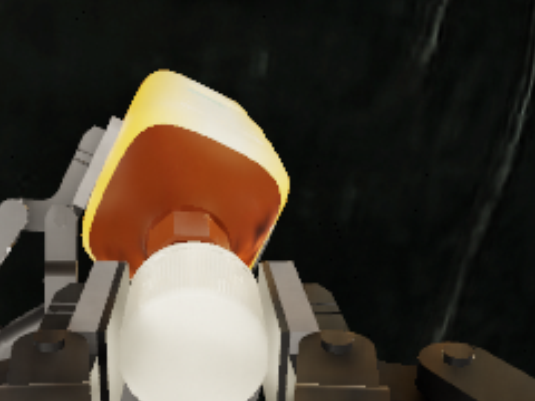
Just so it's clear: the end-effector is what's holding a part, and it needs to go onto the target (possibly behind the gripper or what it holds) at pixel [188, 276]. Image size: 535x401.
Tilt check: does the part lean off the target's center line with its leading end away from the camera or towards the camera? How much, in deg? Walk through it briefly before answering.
Leading end at (193, 304)
20 mm back along its center line: (193, 346)
If it were straight, that would be at (196, 344)
The difference has a component of 1.8 px away from the camera
At about 4.59 px/mm, that's 1.8 / 4.59 = 0.4 mm
Its tail end leans asin(0.4 / 20) = 1° that way, so its leading end points towards the camera
So: towards, 1 degree
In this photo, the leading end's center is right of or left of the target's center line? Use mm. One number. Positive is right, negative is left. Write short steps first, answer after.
Leading end at (193, 304), target at (188, 276)
Gap along the axis ≈ 25.3 mm
Pushed straight on, it lands at (191, 264)
Its miss has a component of 3.3 px right
Scale that way ≈ 3.98 px/mm
Offset = 3.3 / 3.98 = 0.8 mm
So: 0.8
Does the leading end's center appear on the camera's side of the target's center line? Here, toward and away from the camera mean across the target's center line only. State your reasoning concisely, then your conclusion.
Leading end at (193, 304), target at (188, 276)
Gap along the axis ≈ 25.3 mm
Pushed straight on, it lands at (191, 264)
Its miss has a component of 11.6 px towards the camera
Scale that way ≈ 3.72 px/mm
Offset = 11.6 / 3.72 = 3.1 mm
So: yes
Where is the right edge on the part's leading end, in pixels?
(260, 300)
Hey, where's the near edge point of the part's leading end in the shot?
(190, 241)
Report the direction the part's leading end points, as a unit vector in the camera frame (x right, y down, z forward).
[0.02, -0.24, 0.97]
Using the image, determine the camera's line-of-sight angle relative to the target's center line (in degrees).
21 degrees
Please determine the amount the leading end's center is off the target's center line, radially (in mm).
3.2 mm
